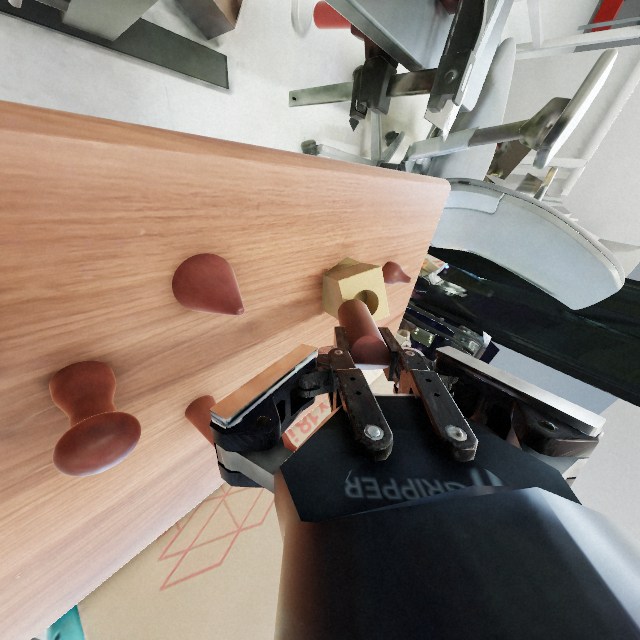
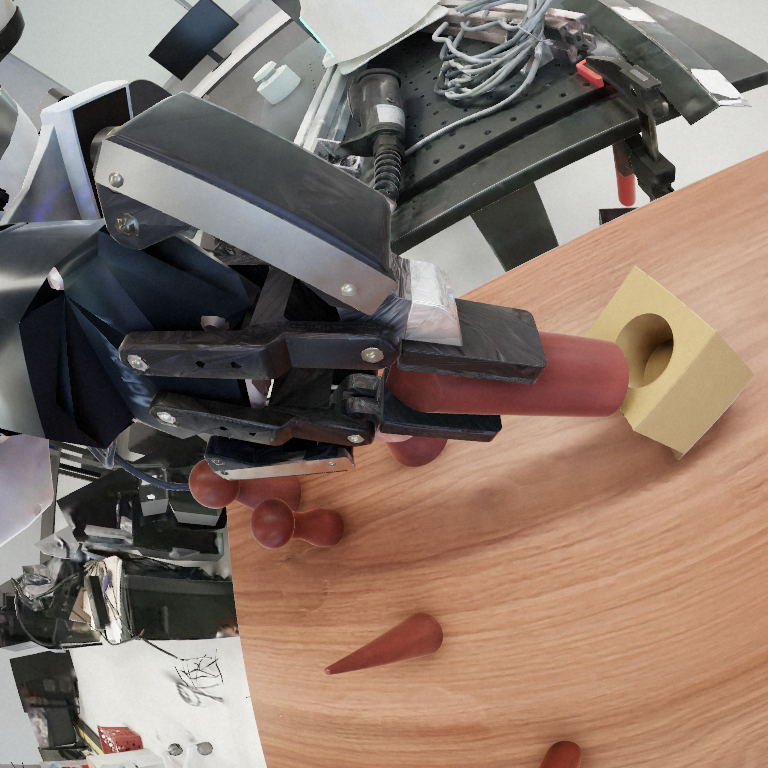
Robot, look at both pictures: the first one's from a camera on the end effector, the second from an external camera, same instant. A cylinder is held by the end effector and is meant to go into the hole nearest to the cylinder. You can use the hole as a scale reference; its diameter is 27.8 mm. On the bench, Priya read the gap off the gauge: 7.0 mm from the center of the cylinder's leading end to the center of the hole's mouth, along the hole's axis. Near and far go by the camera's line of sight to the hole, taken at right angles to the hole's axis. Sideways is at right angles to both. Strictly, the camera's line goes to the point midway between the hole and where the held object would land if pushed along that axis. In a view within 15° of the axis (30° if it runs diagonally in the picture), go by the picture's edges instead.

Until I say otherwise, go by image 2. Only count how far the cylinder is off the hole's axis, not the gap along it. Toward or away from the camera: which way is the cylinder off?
Away from the camera
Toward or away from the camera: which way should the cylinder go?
Toward the camera
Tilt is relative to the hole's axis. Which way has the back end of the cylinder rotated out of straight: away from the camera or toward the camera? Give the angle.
Away from the camera, 2°
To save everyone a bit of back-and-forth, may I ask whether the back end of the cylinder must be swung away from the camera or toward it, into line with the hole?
Toward
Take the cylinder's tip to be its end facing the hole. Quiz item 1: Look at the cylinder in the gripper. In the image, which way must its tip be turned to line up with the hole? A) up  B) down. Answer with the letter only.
B
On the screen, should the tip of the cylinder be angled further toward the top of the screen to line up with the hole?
No
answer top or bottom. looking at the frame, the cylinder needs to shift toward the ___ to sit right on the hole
top
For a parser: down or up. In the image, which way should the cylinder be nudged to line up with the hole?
up
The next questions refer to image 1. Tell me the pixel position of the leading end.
[352, 313]
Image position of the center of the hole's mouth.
[365, 304]
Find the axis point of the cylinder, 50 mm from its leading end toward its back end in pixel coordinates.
[362, 342]
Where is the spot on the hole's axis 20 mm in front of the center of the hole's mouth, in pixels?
[375, 310]
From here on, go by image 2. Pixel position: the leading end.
[603, 378]
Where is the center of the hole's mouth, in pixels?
[641, 349]
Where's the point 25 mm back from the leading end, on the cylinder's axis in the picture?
[545, 374]
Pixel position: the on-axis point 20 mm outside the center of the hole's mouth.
[607, 327]
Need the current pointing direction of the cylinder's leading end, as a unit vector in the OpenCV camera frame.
[0.99, 0.05, 0.16]
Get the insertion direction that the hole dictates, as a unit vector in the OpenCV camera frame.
[0.91, 0.30, 0.29]
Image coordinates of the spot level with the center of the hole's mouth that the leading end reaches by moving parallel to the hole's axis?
[615, 384]
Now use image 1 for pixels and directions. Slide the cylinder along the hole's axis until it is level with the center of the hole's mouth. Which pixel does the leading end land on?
[349, 311]
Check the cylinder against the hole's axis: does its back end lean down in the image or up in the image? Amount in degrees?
Down, 14°
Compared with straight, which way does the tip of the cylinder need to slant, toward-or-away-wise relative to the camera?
Toward the camera
